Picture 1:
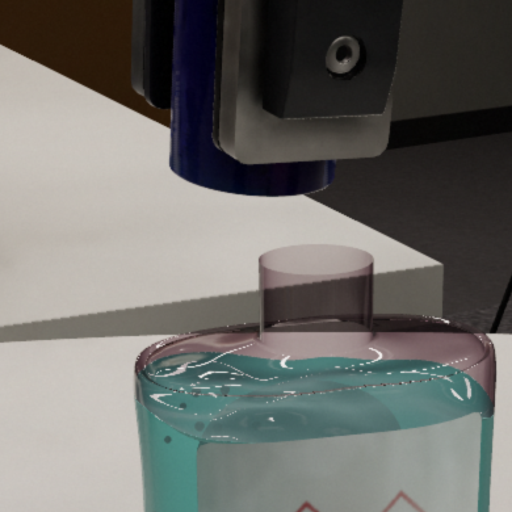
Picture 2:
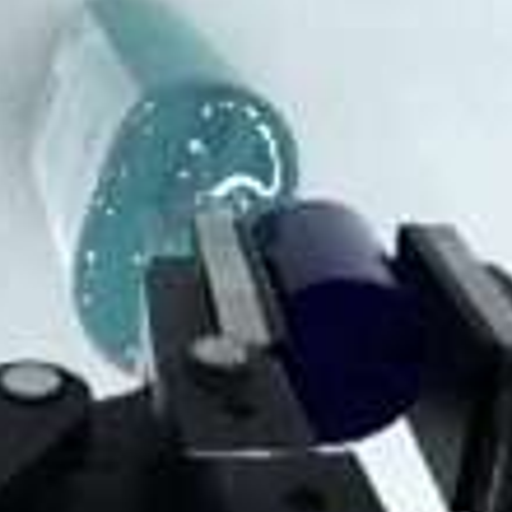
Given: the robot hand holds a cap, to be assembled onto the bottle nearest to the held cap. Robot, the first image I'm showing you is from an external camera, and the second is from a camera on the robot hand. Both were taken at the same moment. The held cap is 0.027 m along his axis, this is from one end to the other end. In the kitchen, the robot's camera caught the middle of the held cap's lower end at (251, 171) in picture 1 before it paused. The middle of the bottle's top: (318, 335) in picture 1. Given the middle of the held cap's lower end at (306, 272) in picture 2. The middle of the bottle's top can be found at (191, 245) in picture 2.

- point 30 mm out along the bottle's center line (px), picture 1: (316, 109)
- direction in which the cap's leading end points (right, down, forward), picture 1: [-0.10, 0.90, 0.42]
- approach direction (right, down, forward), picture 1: [0.01, 0.94, 0.34]
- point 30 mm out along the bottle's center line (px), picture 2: (235, 327)
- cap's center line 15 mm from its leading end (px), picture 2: (324, 322)
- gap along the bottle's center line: 20.3 mm
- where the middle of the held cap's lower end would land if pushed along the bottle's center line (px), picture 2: (270, 223)
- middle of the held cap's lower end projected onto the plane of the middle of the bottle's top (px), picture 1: (255, 315)
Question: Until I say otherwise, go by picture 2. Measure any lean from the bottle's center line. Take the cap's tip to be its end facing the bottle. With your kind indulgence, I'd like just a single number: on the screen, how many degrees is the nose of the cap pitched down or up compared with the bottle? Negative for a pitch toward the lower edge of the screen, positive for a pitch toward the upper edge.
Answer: +3°
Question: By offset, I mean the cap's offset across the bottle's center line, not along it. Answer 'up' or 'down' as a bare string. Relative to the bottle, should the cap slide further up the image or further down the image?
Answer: down
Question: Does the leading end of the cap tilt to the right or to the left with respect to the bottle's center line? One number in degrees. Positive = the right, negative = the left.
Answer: 7
